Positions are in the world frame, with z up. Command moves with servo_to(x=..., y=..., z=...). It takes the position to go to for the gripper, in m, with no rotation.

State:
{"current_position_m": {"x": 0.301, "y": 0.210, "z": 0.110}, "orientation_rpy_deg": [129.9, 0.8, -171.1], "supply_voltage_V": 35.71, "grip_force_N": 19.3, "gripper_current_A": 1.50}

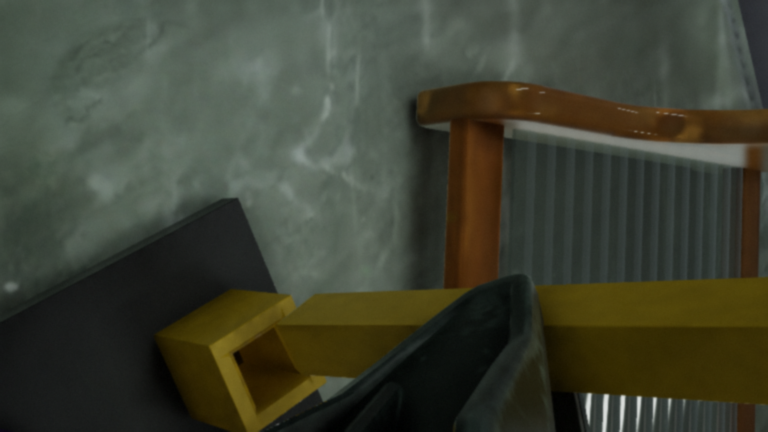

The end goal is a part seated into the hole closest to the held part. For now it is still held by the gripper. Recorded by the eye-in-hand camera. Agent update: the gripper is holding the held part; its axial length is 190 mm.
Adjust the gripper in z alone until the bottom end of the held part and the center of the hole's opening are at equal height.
servo_to(x=0.301, y=0.210, z=0.098)

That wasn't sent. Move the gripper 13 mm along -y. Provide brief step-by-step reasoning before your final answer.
Now at {"x": 0.301, "y": 0.210, "z": 0.110}
Move by {"x": 0.000, "y": -0.013, "z": 0.000}
x: 0.301 + 0.000 = 0.301
y: 0.210 - 0.013 = 0.197
z: 0.110 + 0.000 = 0.110
Answer: servo_to(x=0.301, y=0.197, z=0.110)
